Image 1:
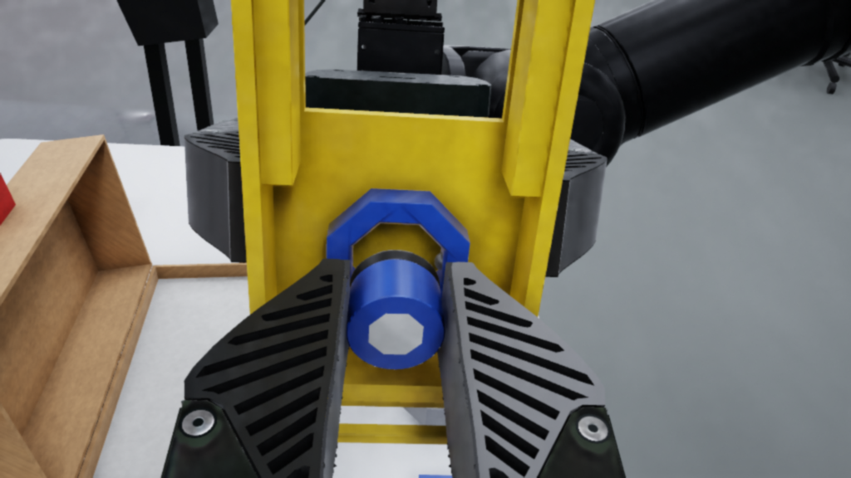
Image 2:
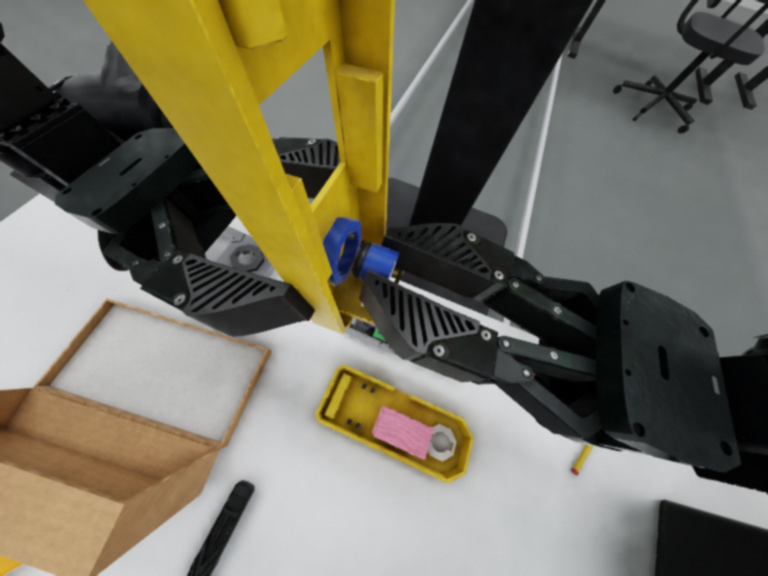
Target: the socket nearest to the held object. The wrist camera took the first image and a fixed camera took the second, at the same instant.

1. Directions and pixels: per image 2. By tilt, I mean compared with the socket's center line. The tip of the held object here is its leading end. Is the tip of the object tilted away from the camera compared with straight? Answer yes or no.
no
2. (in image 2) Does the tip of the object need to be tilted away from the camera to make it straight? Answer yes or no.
yes
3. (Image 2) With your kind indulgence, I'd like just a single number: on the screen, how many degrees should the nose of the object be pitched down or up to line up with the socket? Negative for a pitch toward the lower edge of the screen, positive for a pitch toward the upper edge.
-2°
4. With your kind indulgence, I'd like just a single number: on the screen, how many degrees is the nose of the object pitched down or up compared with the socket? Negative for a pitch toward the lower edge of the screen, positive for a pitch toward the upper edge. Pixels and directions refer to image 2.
+2°
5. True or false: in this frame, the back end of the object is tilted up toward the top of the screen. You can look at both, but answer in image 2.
False
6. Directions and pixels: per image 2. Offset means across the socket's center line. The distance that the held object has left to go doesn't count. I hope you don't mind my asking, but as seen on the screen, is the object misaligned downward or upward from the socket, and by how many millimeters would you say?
Downward, 1 mm
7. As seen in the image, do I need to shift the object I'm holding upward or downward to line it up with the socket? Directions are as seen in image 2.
upward
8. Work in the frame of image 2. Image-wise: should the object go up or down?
Up
